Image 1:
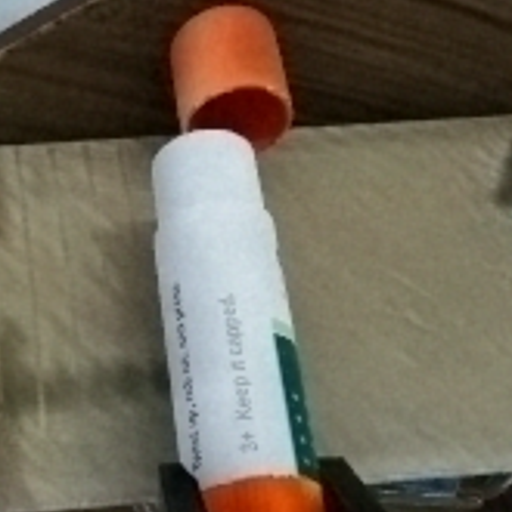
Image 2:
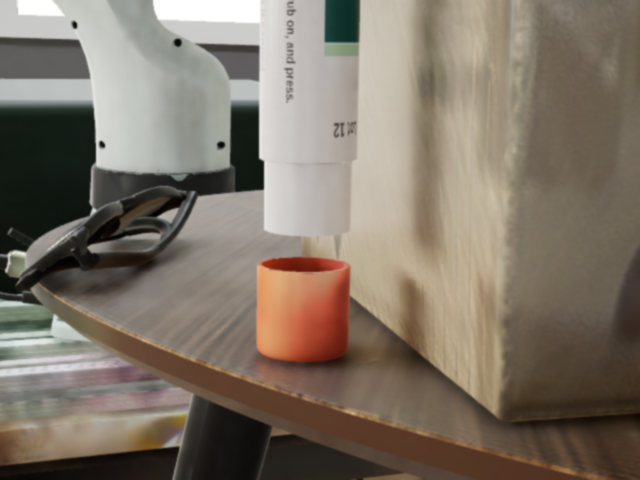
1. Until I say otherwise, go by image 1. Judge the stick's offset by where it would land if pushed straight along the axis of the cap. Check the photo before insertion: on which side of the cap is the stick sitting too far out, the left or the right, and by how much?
The left, 9 mm
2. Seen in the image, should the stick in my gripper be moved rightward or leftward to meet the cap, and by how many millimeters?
Rightward, 9 mm
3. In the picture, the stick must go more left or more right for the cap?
More right
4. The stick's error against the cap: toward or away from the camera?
Toward
